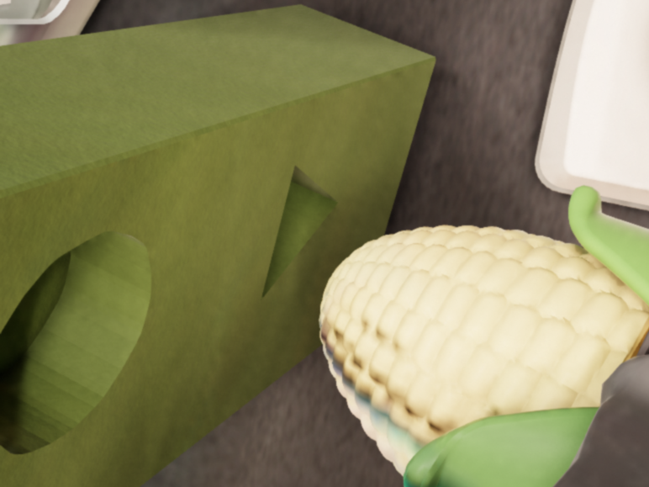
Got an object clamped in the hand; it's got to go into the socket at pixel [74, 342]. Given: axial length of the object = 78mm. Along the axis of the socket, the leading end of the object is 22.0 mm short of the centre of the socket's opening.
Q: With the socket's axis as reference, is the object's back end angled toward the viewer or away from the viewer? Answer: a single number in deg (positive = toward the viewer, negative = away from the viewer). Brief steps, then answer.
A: Leading end at (333, 281)
30 mm back along its center line: (528, 386)
If it were straight, that would be at (535, 376)
The difference has a component of 1.6 px toward the viewer
At about 1.07 px/mm, that's 1.6 / 1.07 = 1.5 mm
Its back end leans asin(1.5 / 30) = 3° that way, so its leading end points away from the viewer
=> 3
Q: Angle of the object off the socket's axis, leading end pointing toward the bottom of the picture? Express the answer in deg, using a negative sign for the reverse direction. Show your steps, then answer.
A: Leading end at (333, 281)
30 mm back along its center line: (528, 386)
If it were straight, that would be at (535, 376)
The difference has a component of 12.4 px toward the bottom of the picture
At about 7.91 px/mm, that's 12.4 / 7.91 = 1.6 mm
Its back end leans asin(1.6 / 30) = 3° that way, so its leading end points toward the top of the picture
=> -3
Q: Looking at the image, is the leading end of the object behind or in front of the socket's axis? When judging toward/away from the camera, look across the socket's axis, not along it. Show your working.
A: Leading end at (333, 281), socket at (74, 342)
Gap along the axis ≈ 22.0 mm
Pushed straight in, it lands at (199, 218)
Its miss has a component of 49.5 px away from the viewer
Scale that way ≈ 3.64 px/mm
Offset = 49.5 / 3.64 = 13.6 mm
=> behind
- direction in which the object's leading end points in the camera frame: [-0.85, -0.42, 0.32]
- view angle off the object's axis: 68 deg
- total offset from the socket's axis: 25.5 mm
